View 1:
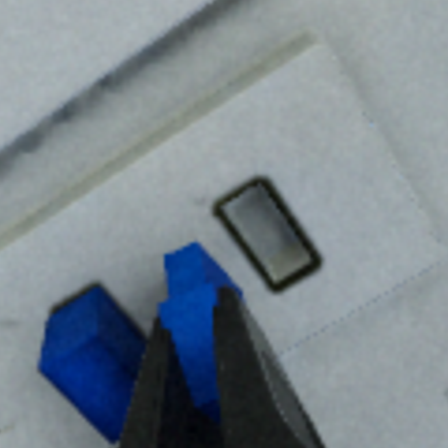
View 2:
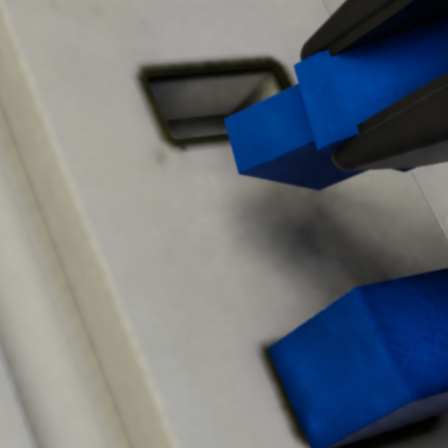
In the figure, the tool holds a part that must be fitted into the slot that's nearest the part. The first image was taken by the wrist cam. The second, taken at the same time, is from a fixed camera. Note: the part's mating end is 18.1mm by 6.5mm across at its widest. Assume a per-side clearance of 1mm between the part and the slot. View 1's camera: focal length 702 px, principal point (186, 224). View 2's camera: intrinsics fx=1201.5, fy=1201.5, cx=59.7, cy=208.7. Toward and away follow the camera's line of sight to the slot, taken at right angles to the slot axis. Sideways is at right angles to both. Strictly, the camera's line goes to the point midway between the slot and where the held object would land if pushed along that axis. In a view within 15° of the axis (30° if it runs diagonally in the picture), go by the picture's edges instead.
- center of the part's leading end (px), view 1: (204, 273)
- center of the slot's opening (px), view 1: (269, 236)
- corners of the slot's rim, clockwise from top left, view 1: (219, 208), (260, 181), (316, 263), (276, 287)
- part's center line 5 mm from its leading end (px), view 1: (209, 297)
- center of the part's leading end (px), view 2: (273, 156)
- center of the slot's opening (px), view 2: (226, 101)
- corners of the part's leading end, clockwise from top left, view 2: (222, 118), (304, 139), (320, 190), (238, 174)
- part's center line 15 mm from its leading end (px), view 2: (395, 101)
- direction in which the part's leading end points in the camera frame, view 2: [-0.74, 0.35, 0.58]
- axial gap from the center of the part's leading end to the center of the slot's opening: 7.9 mm
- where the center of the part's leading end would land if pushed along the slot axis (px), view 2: (236, 191)
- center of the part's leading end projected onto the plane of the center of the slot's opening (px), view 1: (199, 252)
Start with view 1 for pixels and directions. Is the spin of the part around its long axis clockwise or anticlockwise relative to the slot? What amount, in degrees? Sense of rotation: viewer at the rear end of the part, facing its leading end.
clockwise, 3°
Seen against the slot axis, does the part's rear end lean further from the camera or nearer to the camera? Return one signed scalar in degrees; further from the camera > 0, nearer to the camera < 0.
23
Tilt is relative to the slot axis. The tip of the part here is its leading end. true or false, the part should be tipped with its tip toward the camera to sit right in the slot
false
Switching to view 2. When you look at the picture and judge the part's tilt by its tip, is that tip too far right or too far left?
The tip is too far left.
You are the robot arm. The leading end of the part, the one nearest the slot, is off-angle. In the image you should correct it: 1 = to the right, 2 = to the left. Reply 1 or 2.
1
